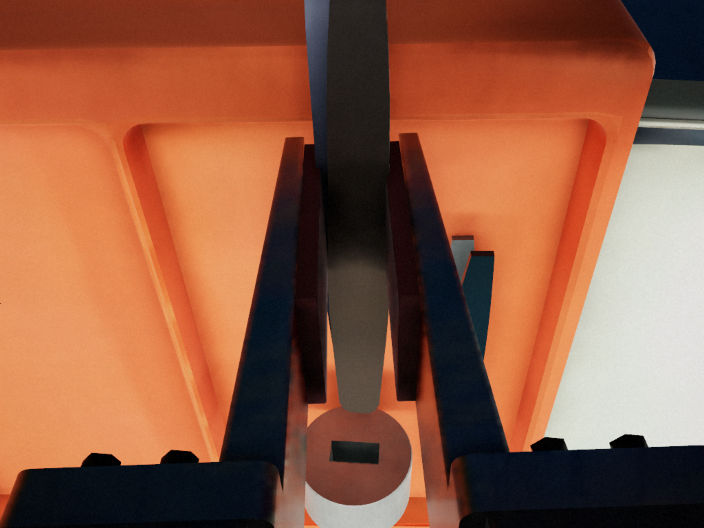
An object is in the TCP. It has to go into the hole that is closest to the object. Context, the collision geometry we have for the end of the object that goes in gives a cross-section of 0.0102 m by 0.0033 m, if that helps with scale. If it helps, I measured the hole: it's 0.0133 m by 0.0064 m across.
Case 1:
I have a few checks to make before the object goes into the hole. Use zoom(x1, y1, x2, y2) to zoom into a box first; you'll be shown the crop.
zoom(250, 320, 440, 510)
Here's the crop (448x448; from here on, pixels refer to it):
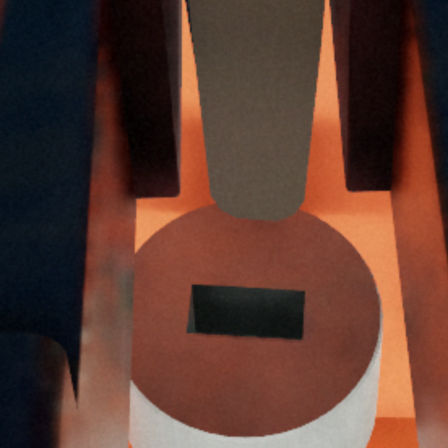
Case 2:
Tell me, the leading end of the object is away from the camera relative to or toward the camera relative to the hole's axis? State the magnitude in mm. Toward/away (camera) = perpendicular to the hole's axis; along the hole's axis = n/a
Toward, 1.5 mm
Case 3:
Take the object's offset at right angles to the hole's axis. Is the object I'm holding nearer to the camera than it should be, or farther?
It's nearer than it should be.
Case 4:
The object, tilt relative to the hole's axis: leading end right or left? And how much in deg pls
0 degrees
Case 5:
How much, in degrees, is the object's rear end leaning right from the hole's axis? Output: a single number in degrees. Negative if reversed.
0
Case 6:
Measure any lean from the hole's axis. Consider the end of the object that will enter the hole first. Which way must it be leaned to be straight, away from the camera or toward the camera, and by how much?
Toward the camera, 2°
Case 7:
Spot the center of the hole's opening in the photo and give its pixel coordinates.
(246,311)
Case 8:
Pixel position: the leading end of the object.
(258,206)
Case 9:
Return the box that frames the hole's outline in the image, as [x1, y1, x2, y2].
[186, 283, 305, 339]
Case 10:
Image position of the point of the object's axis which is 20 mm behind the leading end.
(254,91)
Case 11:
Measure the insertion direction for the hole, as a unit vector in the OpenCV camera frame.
[0.02, 0.73, 0.69]
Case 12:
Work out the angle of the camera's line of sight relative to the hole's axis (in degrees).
31 degrees
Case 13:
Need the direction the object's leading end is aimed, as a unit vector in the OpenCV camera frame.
[0.03, 0.71, 0.71]
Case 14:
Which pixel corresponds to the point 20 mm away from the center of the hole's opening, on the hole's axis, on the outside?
(243,211)
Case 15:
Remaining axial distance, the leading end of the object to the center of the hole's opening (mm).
23.1 mm
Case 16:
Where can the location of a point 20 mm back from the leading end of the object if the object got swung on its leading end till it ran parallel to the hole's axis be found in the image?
(256,86)
